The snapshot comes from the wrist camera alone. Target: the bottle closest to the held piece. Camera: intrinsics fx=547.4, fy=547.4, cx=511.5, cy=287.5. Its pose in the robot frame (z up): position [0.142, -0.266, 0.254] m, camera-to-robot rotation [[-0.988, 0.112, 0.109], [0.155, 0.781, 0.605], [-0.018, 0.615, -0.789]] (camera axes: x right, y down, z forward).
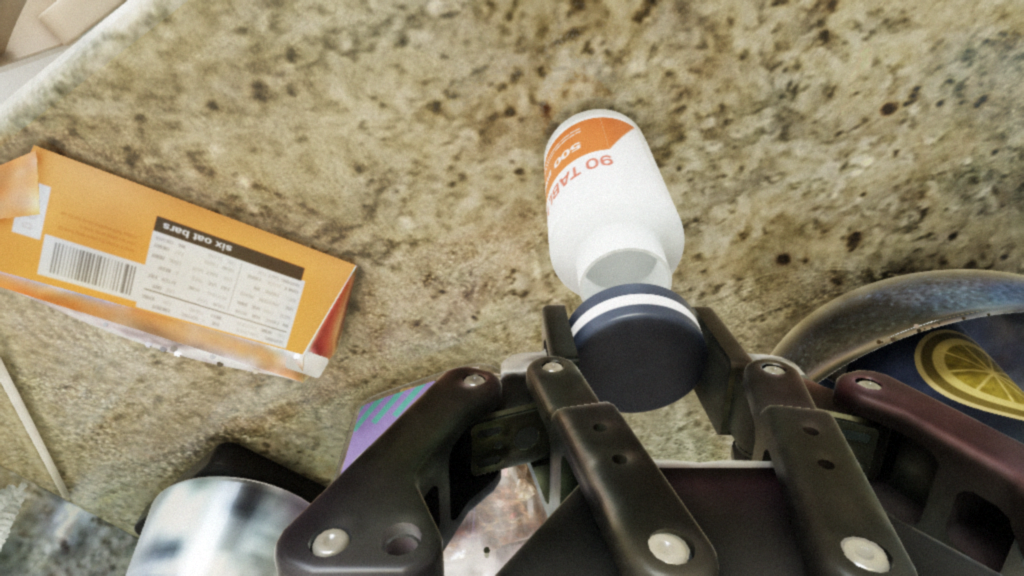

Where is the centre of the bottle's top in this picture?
(625, 286)
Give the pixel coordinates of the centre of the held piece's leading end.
(629, 334)
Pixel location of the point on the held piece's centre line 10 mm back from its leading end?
(635, 358)
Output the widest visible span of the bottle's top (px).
92 px
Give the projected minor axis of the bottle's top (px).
70 px
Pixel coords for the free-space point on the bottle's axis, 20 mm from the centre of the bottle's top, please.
(634, 324)
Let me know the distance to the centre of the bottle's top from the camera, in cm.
19.2 cm
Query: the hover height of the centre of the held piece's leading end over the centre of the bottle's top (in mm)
26.8 mm
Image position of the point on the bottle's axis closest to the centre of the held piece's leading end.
(638, 339)
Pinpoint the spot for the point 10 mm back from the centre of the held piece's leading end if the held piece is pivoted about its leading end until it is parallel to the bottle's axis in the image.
(634, 358)
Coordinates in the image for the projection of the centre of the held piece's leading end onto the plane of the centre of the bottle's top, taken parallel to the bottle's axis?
(617, 281)
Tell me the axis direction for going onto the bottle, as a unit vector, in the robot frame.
[0.00, 0.00, -1.00]
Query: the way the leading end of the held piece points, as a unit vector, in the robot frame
[0.00, 0.01, -1.00]
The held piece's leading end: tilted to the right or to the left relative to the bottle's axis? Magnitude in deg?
left, 0.4°
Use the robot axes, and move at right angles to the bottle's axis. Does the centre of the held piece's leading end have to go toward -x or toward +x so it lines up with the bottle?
-x
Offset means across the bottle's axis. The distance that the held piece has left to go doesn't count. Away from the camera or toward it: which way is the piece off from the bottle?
toward
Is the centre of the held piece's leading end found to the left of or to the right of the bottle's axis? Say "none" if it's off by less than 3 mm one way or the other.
none
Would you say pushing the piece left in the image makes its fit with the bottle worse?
Yes
